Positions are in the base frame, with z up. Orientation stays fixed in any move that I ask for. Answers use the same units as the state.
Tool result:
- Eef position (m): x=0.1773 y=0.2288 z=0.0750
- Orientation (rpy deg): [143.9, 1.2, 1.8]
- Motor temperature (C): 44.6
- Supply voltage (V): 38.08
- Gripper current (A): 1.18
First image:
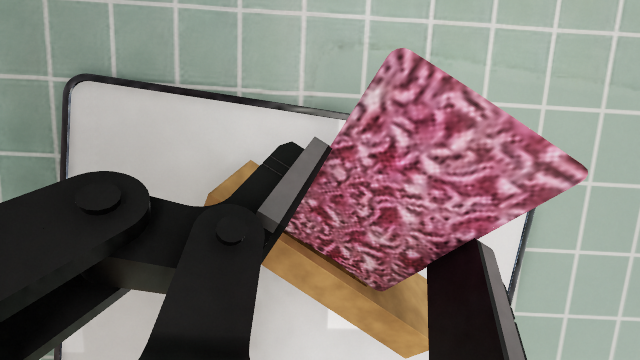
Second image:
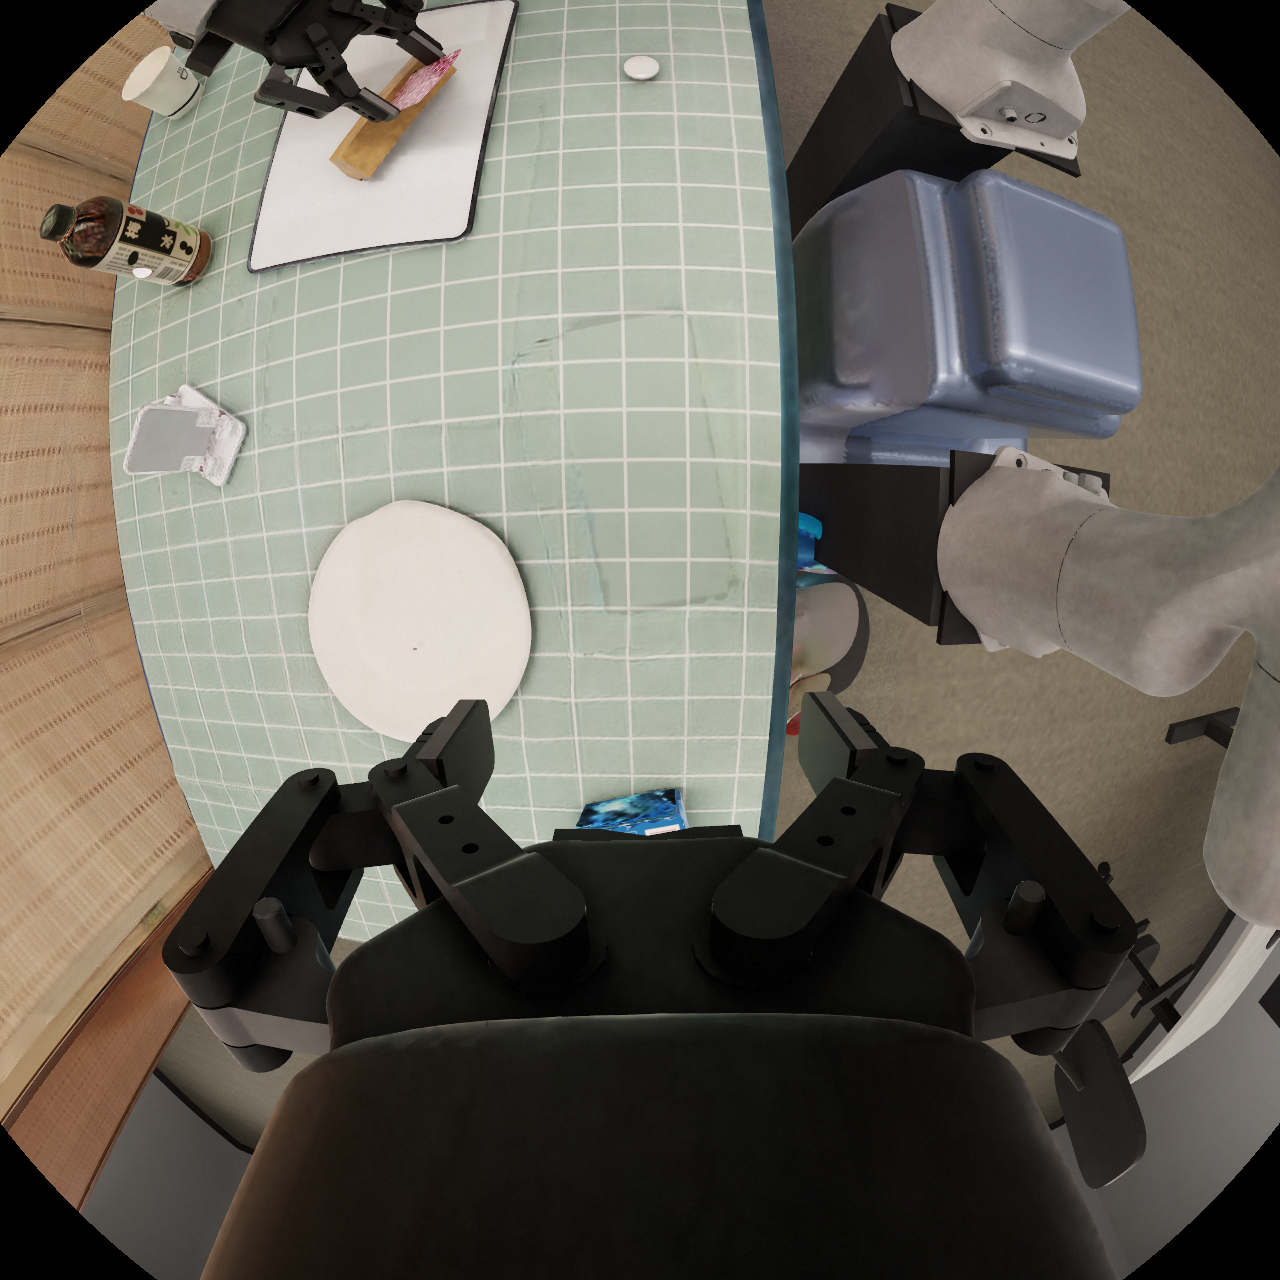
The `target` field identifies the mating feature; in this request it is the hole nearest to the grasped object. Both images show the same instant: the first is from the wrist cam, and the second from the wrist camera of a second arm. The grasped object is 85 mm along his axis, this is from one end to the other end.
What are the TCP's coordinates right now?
x=0.1773 y=0.2288 z=0.0750
